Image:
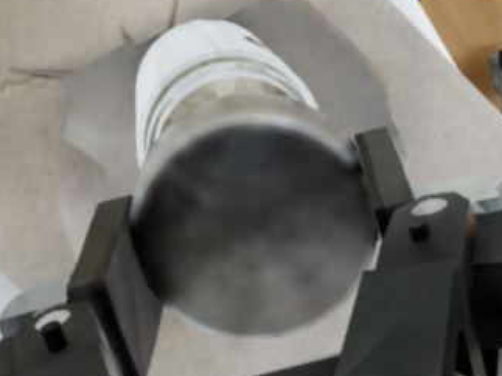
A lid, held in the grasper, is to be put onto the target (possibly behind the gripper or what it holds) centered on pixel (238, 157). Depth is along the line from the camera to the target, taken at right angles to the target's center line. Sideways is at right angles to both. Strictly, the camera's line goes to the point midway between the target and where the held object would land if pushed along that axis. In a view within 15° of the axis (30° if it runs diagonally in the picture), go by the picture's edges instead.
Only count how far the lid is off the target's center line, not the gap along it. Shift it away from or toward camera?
Toward
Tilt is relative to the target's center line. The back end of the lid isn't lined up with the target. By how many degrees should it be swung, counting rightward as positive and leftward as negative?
+9°
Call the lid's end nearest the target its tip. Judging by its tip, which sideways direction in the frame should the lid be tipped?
Left
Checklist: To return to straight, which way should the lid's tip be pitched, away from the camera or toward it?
The tip should be pitched 4° away from the camera.
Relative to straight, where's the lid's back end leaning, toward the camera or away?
It's leaning away from the camera.
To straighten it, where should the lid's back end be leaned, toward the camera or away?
It should be leaned toward the camera.
